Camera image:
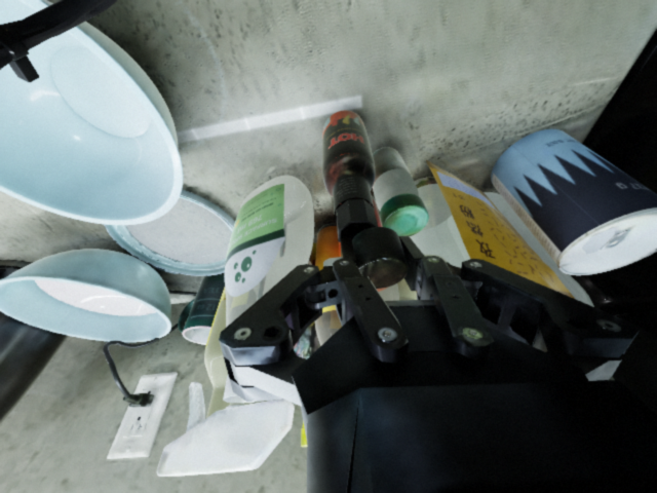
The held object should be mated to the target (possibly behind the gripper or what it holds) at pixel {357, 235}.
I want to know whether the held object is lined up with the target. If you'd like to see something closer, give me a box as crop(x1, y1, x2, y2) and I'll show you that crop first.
crop(320, 180, 460, 320)
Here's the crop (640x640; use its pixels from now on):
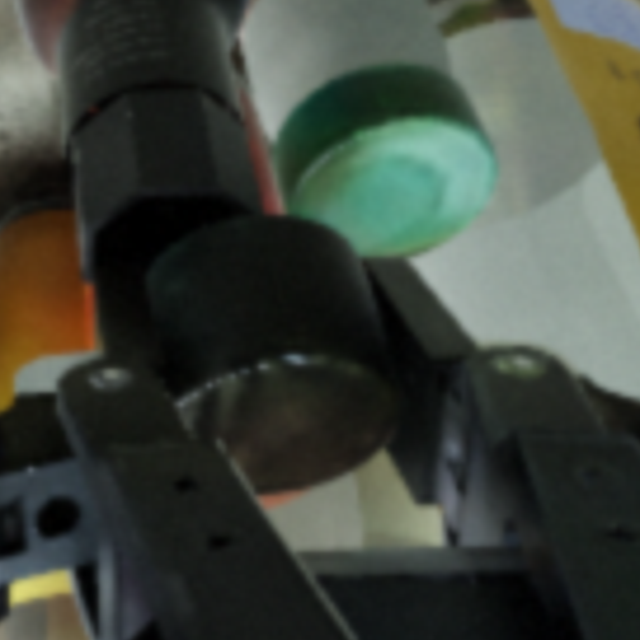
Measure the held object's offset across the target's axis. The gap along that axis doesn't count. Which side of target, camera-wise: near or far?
Far.
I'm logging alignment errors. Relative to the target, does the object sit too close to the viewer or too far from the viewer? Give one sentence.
It sits too far from the viewer.
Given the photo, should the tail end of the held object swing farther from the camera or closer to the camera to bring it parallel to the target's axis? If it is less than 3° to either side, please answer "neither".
neither
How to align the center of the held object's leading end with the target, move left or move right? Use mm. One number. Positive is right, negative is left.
-10.0
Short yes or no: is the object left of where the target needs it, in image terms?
No
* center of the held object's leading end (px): [248, 294]
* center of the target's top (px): [172, 253]
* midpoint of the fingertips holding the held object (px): [243, 314]
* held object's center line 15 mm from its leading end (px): [265, 372]
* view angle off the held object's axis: 49.2°
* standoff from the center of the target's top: 4.5 mm
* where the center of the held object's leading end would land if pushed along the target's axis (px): [243, 272]
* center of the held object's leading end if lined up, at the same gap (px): [175, 275]
